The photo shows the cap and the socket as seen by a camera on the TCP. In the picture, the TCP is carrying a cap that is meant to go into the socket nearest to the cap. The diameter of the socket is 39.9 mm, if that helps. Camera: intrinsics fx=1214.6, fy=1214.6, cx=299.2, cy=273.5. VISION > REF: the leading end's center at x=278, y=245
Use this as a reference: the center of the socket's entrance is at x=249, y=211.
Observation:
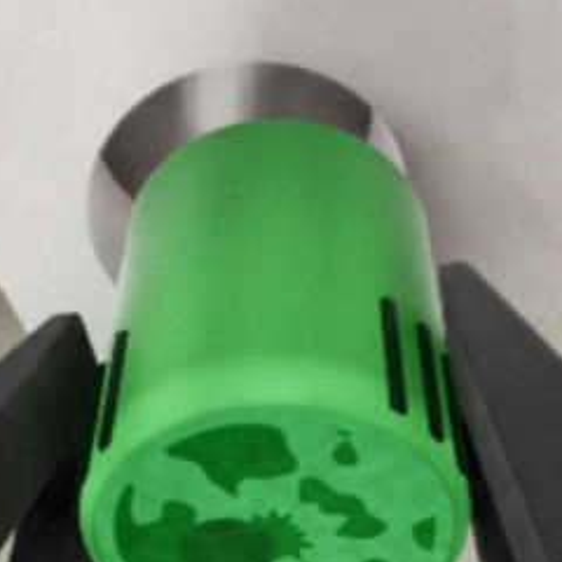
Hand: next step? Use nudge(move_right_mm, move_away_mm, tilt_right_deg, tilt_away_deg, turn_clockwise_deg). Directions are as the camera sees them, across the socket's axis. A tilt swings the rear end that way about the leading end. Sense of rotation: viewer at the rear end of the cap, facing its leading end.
nudge(-2.8, -3.1, 7, -4, 0)
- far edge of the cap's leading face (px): x=297, y=356
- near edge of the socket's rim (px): x=223, y=63
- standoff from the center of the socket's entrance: 4.2 mm
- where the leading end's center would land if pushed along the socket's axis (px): x=274, y=228
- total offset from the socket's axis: 4.1 mm
